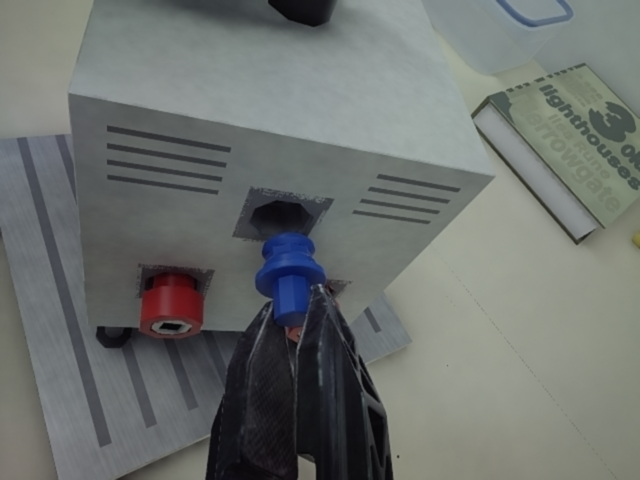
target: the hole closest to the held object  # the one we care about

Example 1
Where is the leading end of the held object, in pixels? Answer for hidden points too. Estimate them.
[288, 244]
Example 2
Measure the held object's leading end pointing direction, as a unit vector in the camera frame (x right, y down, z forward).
[-0.10, -0.82, 0.56]
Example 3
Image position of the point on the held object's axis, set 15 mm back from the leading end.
[291, 282]
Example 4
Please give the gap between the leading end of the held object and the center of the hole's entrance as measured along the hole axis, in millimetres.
3.9
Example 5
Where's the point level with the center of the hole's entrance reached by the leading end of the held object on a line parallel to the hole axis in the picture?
[287, 235]
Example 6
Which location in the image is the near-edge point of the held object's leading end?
[286, 229]
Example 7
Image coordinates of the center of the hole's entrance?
[279, 220]
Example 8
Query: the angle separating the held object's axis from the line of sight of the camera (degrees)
56
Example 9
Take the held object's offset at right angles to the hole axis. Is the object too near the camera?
No
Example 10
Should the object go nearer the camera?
Yes
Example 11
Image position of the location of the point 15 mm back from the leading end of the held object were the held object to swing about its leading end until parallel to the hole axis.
[291, 283]
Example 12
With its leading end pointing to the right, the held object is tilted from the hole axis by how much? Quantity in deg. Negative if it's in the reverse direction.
1
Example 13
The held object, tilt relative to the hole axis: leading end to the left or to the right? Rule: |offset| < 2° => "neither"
neither
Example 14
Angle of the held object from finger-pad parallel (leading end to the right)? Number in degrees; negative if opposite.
-1
